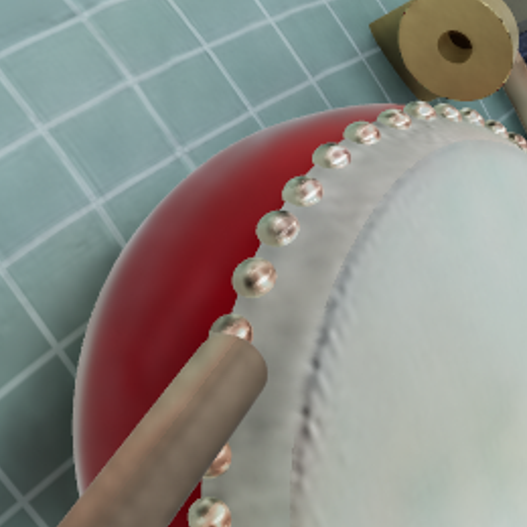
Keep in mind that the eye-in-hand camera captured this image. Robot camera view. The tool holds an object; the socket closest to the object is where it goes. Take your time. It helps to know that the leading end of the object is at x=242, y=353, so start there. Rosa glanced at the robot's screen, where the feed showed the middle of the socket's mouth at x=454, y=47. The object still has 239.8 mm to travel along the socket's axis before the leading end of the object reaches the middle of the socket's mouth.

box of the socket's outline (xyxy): [437, 30, 472, 63]
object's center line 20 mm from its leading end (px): x=190, y=423
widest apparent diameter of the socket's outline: 37 px
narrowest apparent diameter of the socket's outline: 31 px
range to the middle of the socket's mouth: 33.1 cm
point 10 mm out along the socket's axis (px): x=451, y=51
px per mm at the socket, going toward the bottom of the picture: 1.8
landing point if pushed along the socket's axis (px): x=453, y=55

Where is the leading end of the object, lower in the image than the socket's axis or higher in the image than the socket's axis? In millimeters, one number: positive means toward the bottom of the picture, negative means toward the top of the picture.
4.5

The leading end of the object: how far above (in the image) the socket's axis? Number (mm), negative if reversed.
-4.5

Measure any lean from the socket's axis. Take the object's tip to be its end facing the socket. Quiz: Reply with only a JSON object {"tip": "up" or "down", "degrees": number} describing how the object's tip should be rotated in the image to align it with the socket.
{"tip": "down", "degrees": 2.9}

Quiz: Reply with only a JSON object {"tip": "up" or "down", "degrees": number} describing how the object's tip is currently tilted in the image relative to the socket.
{"tip": "up", "degrees": 2.9}
